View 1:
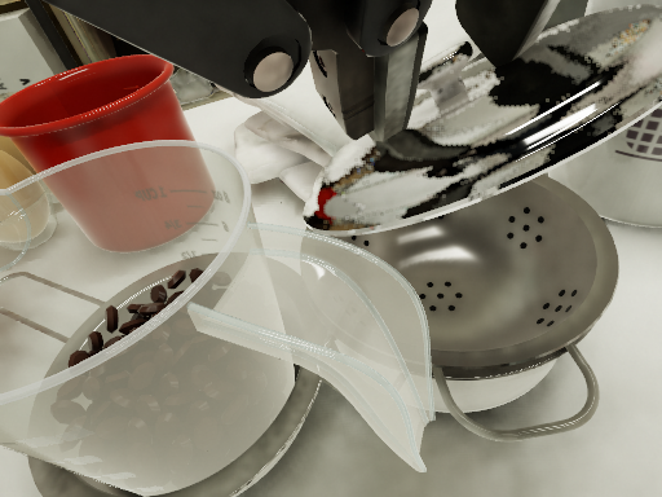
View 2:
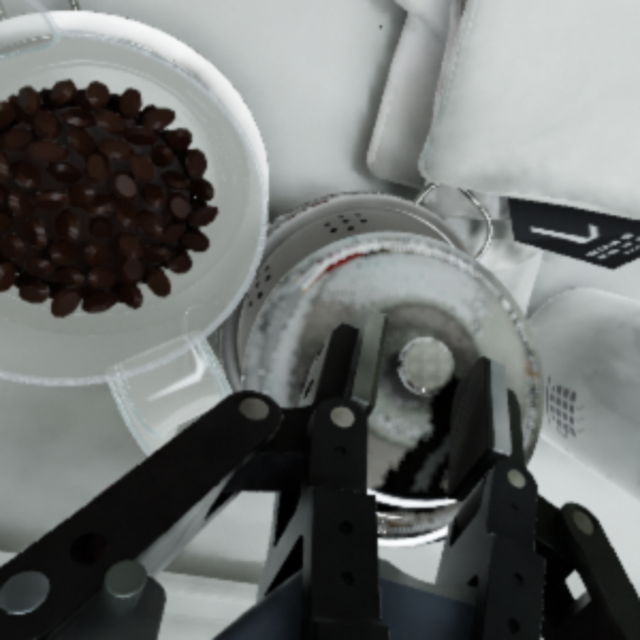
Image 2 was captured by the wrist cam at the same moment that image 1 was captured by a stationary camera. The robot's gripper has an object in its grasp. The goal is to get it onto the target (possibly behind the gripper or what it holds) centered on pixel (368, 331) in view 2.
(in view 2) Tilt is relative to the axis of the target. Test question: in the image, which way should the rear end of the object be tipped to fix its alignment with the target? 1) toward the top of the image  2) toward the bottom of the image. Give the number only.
2
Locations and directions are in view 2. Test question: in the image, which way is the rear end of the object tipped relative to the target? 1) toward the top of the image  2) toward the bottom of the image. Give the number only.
1
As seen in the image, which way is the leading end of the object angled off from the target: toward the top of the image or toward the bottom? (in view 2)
bottom
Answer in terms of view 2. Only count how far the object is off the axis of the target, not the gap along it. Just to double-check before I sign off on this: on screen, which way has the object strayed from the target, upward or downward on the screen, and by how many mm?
Downward, 5 mm
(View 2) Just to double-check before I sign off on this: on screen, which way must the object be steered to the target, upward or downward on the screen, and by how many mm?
Upward, 5 mm
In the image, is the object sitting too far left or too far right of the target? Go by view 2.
Left
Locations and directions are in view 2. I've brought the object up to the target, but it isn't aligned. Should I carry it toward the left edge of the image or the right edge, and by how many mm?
The right edge, 1 mm
